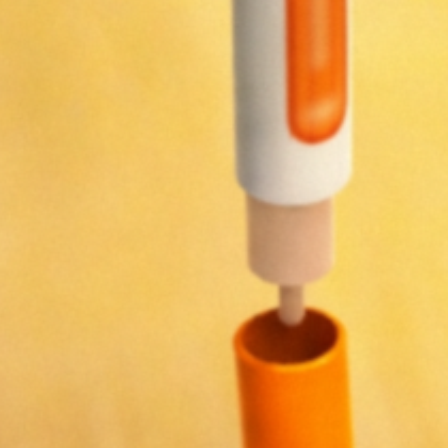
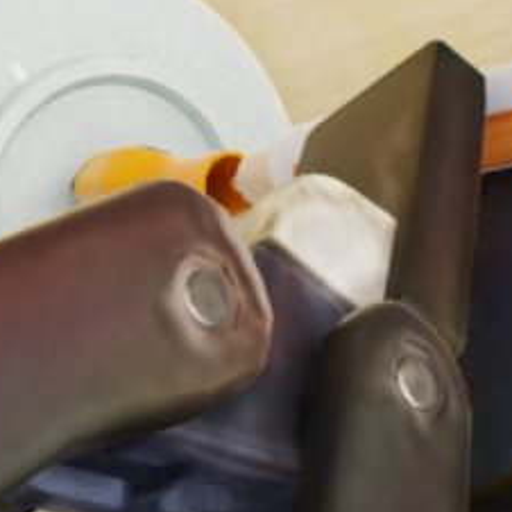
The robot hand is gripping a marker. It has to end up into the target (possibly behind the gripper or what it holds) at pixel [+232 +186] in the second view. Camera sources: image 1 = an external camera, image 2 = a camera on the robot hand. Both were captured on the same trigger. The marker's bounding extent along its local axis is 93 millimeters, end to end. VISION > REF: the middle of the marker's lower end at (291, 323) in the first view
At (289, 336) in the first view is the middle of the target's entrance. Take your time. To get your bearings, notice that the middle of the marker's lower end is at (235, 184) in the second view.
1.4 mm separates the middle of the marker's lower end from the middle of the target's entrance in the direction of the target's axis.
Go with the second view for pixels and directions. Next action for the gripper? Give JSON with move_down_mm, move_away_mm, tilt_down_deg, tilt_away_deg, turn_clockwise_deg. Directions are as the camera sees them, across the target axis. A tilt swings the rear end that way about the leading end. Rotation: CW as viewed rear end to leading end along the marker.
{"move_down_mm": 0.3, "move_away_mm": 0.1, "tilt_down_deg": 3, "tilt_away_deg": -3, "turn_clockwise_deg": 0}
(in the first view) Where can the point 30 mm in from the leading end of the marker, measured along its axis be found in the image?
(285, 53)
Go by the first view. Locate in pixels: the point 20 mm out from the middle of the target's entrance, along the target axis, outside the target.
(275, 152)
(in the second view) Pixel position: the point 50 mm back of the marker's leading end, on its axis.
(453, 134)
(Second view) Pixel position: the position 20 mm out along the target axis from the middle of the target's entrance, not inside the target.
(299, 178)
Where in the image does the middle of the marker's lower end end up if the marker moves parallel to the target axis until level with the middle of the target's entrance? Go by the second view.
(231, 184)
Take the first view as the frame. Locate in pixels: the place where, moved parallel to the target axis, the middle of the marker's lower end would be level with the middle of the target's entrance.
(292, 335)
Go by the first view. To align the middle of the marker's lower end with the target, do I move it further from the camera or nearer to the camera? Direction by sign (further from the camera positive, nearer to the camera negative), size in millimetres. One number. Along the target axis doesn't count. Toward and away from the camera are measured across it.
-0.1
